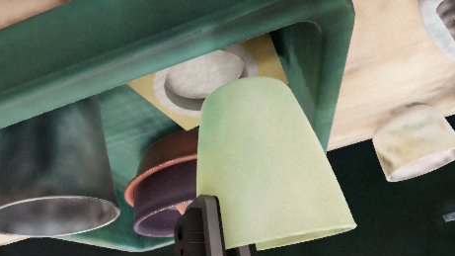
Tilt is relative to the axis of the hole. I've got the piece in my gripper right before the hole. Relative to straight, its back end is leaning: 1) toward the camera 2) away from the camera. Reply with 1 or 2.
2
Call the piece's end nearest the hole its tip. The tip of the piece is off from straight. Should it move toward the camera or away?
away
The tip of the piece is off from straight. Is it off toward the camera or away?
toward
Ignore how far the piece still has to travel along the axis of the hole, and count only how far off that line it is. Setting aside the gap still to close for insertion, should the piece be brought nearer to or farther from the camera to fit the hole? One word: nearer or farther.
farther
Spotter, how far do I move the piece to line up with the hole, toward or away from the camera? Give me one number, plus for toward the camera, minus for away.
-17.4 mm
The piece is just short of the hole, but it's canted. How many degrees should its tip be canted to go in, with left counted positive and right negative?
+4°
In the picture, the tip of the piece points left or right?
right
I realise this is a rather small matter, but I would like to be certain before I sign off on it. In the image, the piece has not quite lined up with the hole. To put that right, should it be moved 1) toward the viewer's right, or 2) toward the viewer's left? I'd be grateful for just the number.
2
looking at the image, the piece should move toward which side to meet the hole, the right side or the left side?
the left side
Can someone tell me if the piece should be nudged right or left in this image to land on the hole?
It should be nudged left.
